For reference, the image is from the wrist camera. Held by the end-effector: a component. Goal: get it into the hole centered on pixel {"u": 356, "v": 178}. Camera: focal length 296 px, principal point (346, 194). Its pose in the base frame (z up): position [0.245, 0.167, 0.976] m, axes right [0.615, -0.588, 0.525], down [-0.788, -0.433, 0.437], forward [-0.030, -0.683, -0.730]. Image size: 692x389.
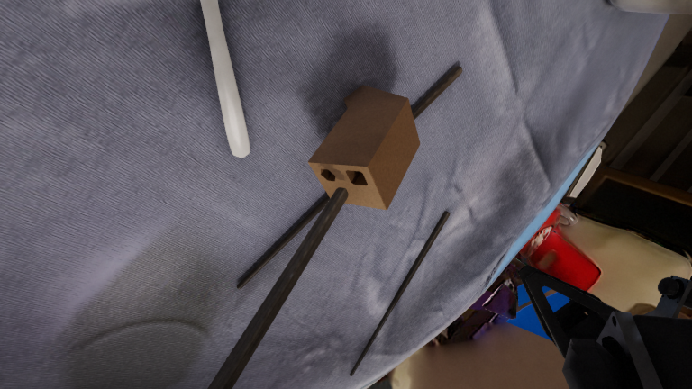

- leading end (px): (343, 190)
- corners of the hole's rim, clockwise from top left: (344, 170), (361, 171), (368, 186), (351, 184)
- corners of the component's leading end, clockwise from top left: (337, 186), (346, 186), (349, 194), (341, 193)
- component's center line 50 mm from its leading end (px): (295, 267)
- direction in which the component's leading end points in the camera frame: [0.42, -0.69, 0.59]
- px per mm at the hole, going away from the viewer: 1.0
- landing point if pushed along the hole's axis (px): (349, 181)
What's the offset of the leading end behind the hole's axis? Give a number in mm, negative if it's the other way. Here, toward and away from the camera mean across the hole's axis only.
+7.0
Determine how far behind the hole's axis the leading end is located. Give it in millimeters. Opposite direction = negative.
+7.0
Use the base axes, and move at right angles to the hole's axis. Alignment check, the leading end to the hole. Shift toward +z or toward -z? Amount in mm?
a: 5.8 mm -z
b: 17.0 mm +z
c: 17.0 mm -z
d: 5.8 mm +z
d
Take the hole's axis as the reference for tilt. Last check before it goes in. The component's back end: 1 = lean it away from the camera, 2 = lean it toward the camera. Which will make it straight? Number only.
1
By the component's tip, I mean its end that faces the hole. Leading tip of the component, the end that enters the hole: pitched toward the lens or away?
Away
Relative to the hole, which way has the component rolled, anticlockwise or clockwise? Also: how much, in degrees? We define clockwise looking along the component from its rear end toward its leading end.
Hard to tell from this view: probably between 28.0° clockwise and 10.0° anticlockwise. I'd look again from closer, or from another side.
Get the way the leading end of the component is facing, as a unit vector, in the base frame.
[0.78, -0.35, -0.51]
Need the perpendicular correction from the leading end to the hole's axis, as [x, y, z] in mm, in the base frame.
[3.9, 2.5, 5.8]
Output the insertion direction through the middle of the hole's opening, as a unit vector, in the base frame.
[0.85, -0.28, -0.45]
